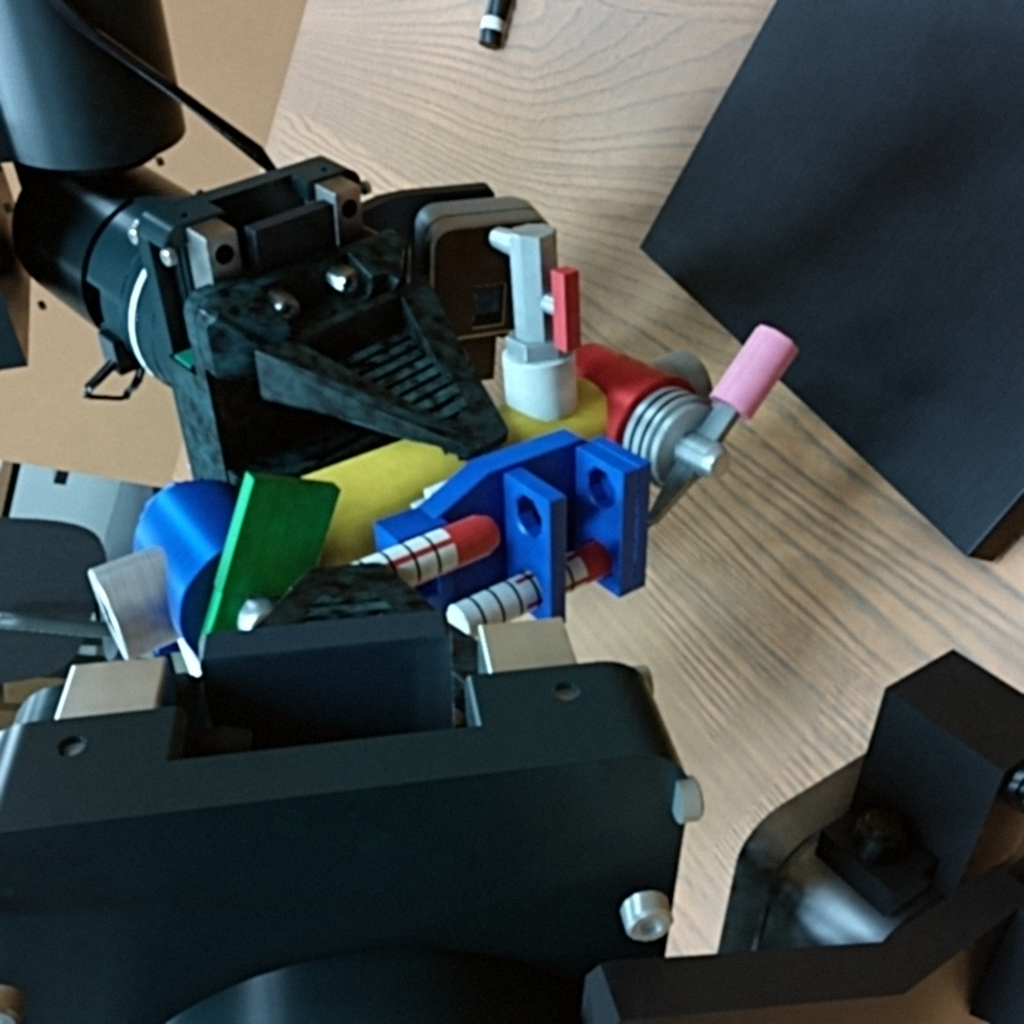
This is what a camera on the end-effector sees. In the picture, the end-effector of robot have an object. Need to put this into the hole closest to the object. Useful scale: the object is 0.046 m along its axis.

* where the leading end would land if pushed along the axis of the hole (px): (533, 513)
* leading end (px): (491, 530)
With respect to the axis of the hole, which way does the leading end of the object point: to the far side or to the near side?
far side
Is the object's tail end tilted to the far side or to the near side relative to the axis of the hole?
near side
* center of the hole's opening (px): (527, 517)
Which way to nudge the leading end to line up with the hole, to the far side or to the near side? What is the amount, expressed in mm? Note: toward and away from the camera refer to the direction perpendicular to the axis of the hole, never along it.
far side, 3 mm
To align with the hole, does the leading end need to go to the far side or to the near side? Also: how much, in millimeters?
far side, 3 mm
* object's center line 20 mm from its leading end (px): (413, 562)
